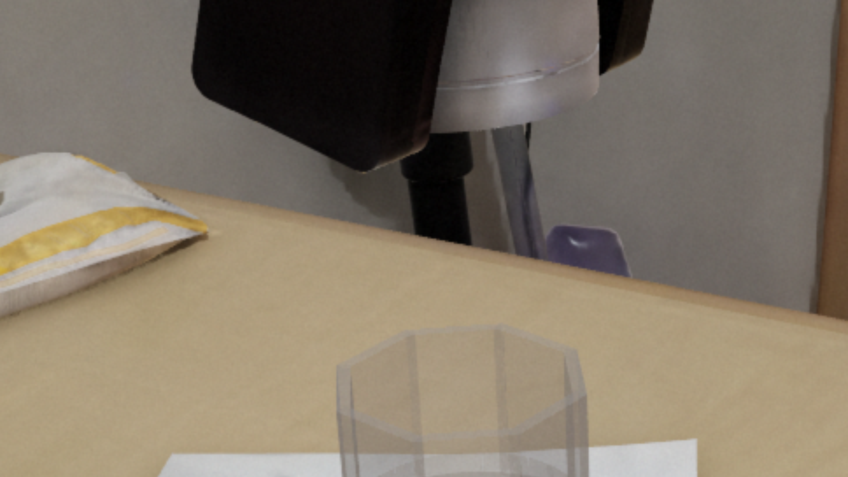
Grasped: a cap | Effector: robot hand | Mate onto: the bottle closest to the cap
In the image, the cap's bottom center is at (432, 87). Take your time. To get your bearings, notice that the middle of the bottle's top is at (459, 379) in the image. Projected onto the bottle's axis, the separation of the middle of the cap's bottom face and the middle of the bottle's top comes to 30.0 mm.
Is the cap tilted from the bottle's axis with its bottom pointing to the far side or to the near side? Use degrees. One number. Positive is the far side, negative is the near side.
-5
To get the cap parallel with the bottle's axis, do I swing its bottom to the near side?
No
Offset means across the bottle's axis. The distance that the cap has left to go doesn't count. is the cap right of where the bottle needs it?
no
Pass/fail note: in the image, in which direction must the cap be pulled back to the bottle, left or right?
Right
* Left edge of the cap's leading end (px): (264, 93)
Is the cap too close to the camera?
No.
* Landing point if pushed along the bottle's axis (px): (449, 367)
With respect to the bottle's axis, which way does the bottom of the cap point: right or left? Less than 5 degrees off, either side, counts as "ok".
ok
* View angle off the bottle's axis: 63 degrees
